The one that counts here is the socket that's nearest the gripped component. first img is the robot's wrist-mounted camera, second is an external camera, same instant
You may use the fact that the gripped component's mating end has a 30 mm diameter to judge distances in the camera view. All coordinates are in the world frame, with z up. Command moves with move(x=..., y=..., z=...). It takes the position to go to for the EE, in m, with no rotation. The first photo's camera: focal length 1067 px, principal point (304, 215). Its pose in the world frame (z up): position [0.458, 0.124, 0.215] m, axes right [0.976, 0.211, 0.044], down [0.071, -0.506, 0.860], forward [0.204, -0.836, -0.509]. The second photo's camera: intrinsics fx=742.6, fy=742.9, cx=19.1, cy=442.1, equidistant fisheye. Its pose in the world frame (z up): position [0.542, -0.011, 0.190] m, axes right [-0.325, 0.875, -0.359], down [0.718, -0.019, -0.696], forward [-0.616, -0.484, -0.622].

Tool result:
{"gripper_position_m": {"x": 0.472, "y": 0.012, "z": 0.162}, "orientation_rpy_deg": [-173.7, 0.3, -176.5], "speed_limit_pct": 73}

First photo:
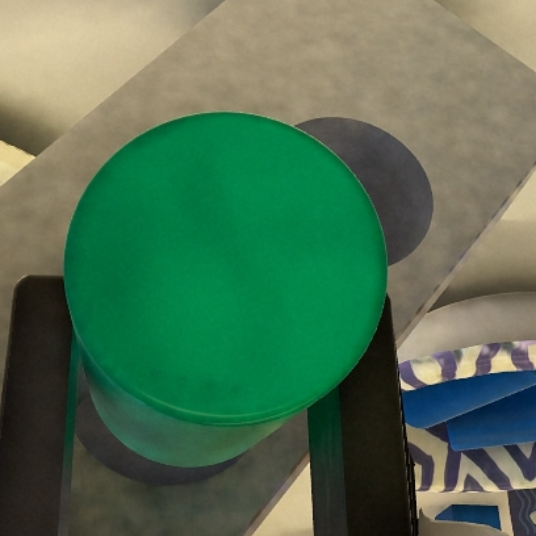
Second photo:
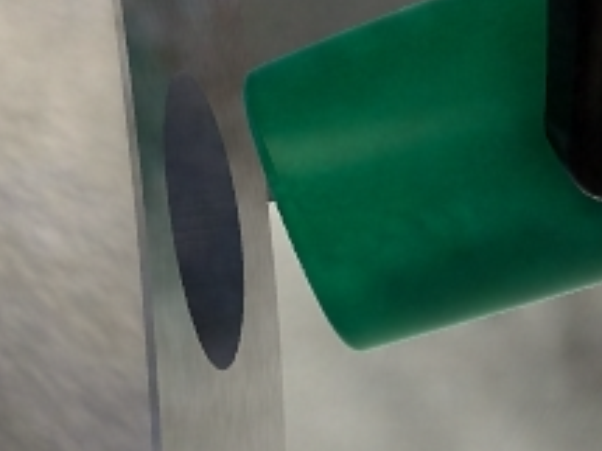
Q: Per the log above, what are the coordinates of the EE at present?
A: {"x": 0.472, "y": 0.012, "z": 0.162}
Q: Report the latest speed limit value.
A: 73%
